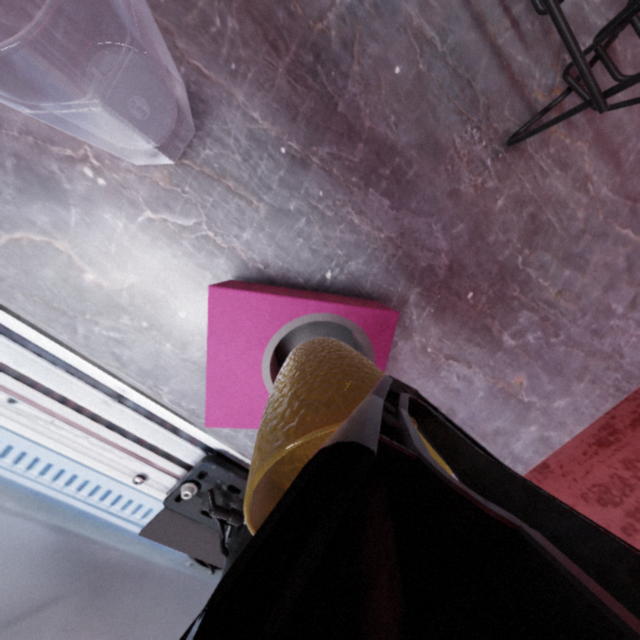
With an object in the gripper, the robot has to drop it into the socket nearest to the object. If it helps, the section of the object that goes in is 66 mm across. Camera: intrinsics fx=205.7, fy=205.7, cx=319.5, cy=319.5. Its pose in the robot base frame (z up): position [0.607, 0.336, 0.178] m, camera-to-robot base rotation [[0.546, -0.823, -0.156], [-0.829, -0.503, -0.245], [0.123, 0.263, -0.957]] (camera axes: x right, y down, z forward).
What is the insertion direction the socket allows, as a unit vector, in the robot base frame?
[0.00, 0.00, -1.00]
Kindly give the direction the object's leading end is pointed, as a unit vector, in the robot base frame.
[0.06, 0.07, -1.00]
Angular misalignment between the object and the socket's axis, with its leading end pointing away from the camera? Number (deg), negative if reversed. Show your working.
Leading end at [320, 368]
30 mm back along its center line: [328, 398]
If it were straight, that would be at [327, 394]
The difference has a component of 4.2 px away from the camera
At about 1.52 px/mm, that's 4.2 / 1.52 = 2.8 mm
Its rear end leans asin(2.8 / 30) = 5° that way, so its leading end points toward the camera
Answer: -5
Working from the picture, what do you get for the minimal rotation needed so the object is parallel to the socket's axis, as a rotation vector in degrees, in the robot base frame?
[-4, 4, 0]
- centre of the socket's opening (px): [320, 368]
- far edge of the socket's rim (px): [330, 408]
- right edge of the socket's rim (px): [367, 355]
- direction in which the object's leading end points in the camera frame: [-0.14, -0.35, 0.93]
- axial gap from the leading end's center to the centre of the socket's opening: 3.0 mm
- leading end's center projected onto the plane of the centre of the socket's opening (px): [320, 366]
